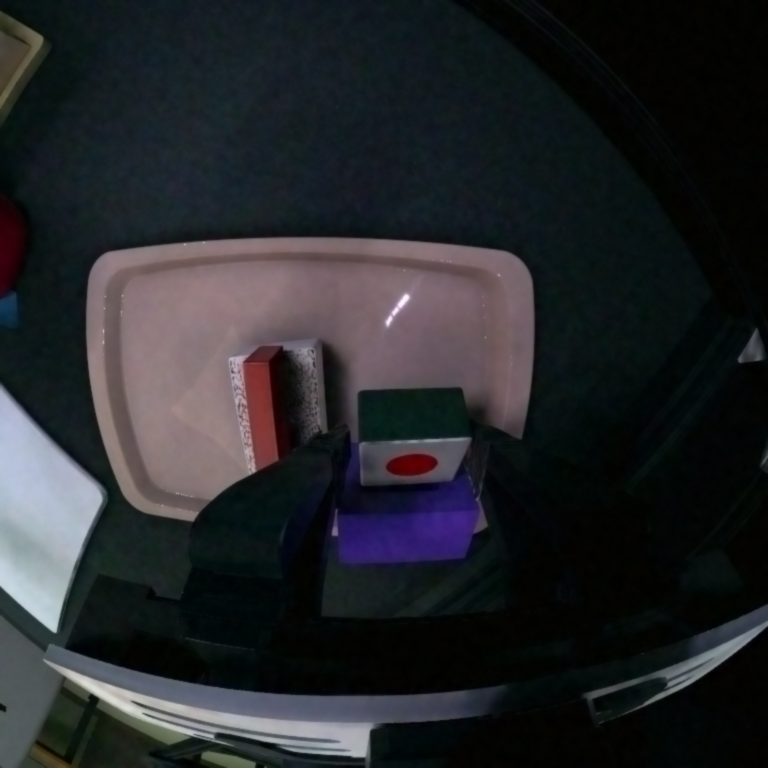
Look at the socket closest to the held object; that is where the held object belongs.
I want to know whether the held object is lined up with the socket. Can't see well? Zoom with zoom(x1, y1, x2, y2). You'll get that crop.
zoom(310, 360, 490, 540)
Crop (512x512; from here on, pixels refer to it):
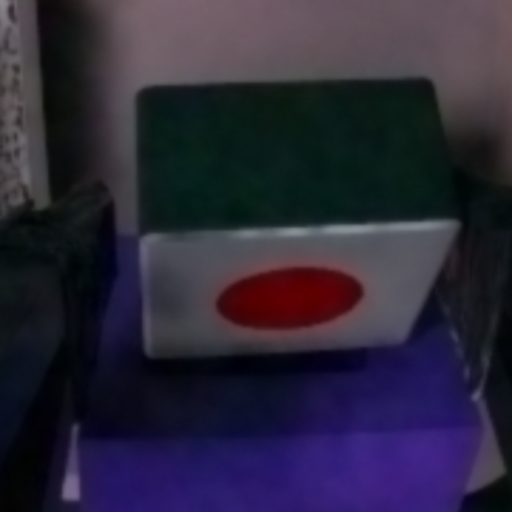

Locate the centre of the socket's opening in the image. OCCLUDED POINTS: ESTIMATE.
(270,321)

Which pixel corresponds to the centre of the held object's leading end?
(271,290)

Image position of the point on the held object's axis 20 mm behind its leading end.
(280,222)

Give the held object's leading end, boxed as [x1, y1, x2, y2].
[140, 223, 407, 361]

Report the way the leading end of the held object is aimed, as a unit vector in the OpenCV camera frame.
[-0.01, 0.61, 0.79]

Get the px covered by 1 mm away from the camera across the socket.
4.6

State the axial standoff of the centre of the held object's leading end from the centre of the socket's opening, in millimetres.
5.7 mm

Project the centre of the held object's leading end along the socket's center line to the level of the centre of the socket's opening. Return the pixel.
(268,319)

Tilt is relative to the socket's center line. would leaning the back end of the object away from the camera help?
yes

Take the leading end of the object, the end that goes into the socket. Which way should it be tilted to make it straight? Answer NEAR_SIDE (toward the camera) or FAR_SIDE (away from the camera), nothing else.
NEAR_SIDE

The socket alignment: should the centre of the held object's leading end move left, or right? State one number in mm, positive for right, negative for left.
0.4

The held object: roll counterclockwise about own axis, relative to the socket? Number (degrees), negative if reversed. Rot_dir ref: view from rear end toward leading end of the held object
0
